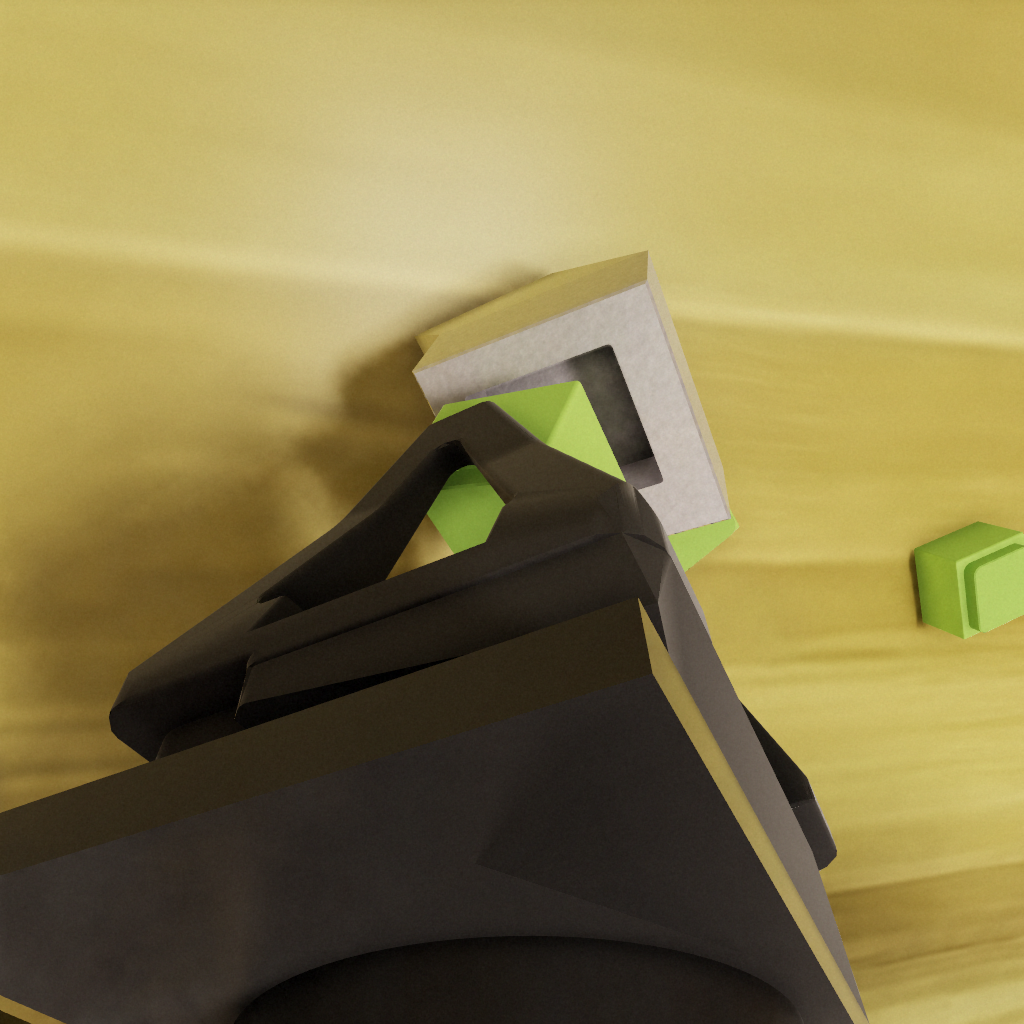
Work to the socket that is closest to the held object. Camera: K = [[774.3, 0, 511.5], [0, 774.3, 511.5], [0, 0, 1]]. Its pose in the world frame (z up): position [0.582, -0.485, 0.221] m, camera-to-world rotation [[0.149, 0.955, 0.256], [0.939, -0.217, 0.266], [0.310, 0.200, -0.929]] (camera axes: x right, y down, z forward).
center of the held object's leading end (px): (539, 453)
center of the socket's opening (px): (564, 440)
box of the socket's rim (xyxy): [463, 343, 664, 523]
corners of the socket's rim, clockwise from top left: (463, 397), (610, 343), (664, 482), (525, 523)
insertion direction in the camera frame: [0.16, -0.51, 0.85]
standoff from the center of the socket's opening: 10.7 mm
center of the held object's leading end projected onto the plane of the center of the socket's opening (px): (545, 431)

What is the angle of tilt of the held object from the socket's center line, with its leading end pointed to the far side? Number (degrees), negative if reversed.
-18

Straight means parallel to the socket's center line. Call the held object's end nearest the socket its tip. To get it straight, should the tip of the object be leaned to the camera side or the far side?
Lean it 18° to the far side.

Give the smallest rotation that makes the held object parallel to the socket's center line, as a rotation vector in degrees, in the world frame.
[-14, -14, -4]

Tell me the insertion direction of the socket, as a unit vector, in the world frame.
[-0.25, 0.48, -0.84]

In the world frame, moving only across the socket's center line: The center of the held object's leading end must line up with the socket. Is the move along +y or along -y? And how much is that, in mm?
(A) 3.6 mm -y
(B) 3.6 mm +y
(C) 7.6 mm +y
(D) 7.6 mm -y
B

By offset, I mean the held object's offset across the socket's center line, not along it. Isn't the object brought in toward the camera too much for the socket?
Yes

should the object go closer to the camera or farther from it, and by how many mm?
farther from the camera, 0.8 mm

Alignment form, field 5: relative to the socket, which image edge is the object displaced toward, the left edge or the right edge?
Left edge

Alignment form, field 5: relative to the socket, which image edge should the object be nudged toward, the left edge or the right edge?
Right edge

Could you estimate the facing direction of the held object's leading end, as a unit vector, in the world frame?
[-0.46, 0.64, -0.62]

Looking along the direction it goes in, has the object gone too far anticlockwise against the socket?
No

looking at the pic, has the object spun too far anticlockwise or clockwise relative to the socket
clockwise

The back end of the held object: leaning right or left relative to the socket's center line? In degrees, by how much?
left, 8 degrees

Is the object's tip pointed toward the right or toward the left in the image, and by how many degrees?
Toward the right, 8°
